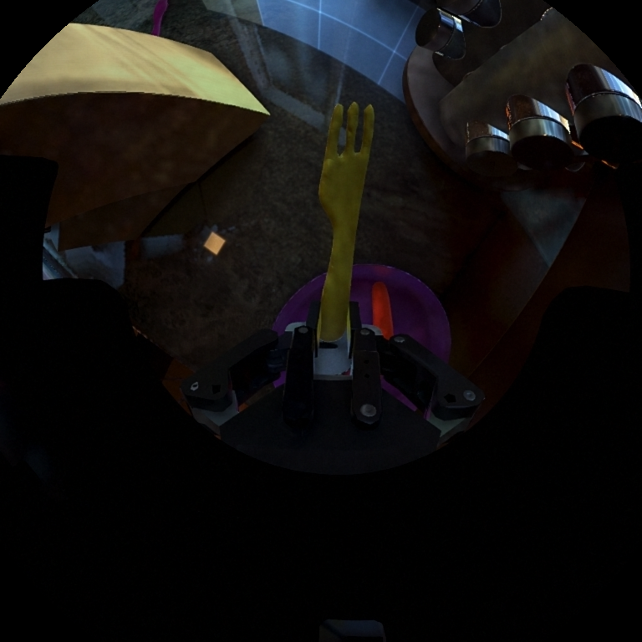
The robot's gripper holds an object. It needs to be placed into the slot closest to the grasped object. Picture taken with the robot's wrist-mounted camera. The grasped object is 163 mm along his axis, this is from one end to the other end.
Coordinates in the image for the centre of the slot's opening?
(323, 345)
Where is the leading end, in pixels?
(329, 341)
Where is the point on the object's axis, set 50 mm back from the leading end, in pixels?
(334, 290)
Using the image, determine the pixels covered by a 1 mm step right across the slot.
1.3
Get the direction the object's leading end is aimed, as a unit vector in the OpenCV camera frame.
[-0.05, 0.71, 0.71]
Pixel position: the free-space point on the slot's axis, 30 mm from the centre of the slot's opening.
(330, 318)
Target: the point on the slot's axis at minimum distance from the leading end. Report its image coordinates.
(324, 340)
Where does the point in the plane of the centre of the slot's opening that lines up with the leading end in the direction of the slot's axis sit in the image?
(327, 346)
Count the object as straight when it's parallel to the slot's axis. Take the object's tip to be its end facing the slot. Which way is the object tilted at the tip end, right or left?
Right
